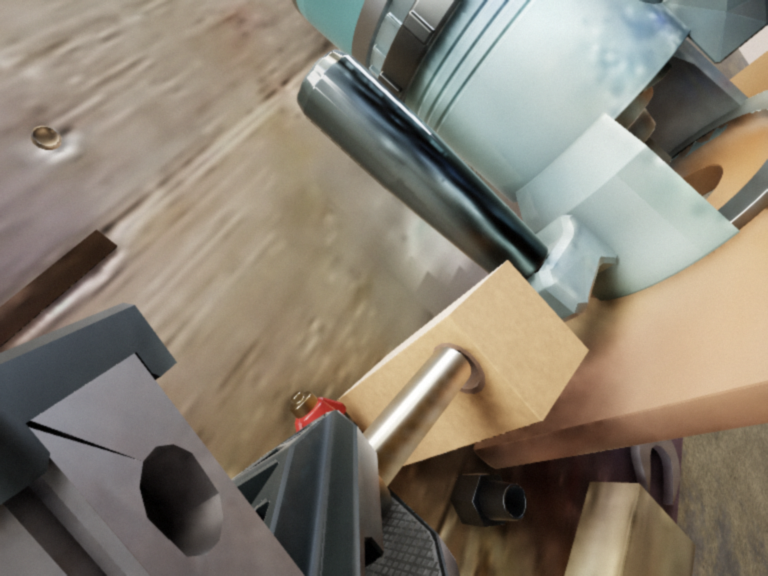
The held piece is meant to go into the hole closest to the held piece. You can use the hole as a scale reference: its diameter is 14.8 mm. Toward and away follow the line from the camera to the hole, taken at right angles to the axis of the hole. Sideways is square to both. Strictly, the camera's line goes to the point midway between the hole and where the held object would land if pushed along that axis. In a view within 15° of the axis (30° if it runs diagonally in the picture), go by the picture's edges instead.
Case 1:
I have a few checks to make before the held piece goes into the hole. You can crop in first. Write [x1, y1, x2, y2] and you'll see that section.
[340, 250, 540, 450]
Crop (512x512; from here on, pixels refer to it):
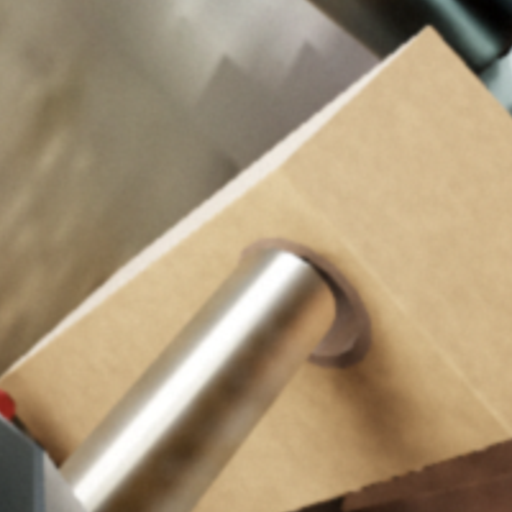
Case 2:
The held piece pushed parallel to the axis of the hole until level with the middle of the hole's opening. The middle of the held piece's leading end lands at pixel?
(314, 262)
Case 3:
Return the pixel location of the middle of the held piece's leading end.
(289, 289)
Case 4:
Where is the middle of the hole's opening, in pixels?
(301, 304)
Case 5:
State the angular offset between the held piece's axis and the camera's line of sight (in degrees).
51.4 degrees
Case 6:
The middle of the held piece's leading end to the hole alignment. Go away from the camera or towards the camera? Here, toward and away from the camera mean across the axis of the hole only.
Away
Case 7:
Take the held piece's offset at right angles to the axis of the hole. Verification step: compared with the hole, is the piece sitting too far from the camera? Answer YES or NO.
NO
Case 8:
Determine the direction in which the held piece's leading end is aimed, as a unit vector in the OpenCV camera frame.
[0.59, -0.50, 0.63]
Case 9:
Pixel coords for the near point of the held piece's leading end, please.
(312, 263)
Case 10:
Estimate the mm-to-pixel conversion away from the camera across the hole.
5.2
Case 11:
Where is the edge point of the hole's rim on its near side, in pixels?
(329, 274)
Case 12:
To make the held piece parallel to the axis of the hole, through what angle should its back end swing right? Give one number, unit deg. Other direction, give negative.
-3.0
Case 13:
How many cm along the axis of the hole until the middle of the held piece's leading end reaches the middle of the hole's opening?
0.53 cm
